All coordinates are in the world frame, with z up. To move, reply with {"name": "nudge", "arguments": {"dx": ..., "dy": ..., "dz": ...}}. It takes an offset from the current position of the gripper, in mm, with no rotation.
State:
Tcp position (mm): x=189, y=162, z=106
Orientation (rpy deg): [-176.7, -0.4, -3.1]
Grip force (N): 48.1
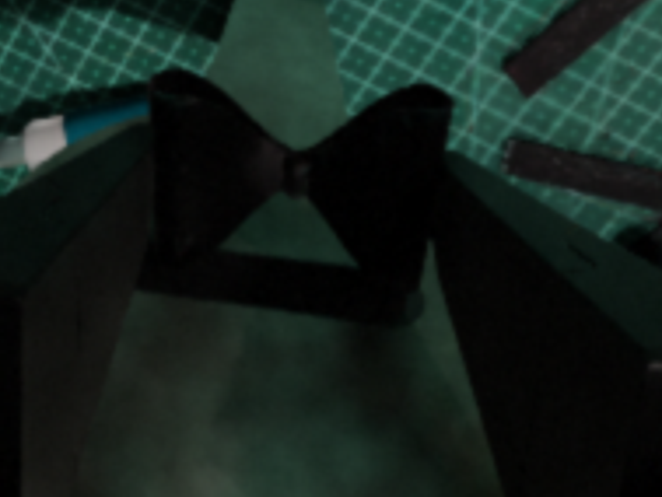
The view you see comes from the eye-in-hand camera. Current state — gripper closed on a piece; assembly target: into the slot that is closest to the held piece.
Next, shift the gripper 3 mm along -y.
{"name": "nudge", "arguments": {"dx": 0, "dy": -3, "dz": 0}}
